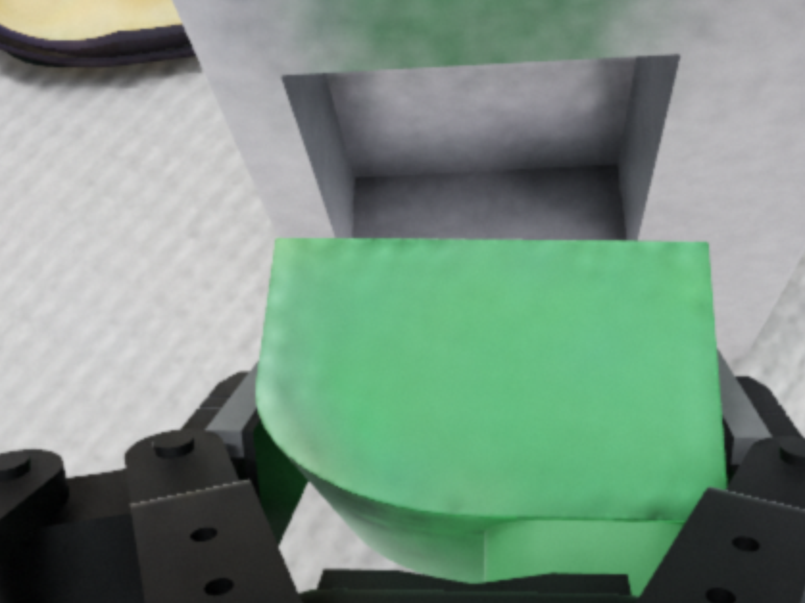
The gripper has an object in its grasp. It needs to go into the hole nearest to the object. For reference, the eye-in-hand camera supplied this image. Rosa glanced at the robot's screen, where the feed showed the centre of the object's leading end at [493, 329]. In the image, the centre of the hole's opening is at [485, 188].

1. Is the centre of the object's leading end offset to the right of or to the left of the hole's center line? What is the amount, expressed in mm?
right, 0.3 mm
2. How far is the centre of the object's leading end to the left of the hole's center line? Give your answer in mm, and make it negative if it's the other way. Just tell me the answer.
-0.3
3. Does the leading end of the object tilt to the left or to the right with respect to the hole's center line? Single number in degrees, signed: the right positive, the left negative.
+3.8
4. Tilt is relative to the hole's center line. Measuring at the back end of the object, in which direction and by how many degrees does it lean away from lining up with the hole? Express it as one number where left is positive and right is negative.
+3.8°
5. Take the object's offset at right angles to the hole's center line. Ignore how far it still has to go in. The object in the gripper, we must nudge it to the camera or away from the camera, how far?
To the camera, 1.0 mm.
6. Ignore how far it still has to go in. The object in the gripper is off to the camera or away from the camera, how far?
Away from the camera, 1.0 mm.
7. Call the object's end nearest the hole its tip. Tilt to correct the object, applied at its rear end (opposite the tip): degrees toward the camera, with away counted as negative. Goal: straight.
3.2°
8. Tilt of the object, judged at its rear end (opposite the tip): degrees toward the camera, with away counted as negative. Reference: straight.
-3.2°
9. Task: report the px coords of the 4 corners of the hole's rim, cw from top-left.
[280, 75], [681, 54], [631, 268], [350, 282]
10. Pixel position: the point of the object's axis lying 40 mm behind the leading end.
[487, 556]
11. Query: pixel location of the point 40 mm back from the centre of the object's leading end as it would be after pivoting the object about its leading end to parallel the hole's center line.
[504, 553]
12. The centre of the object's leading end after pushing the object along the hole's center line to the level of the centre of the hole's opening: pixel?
[487, 191]
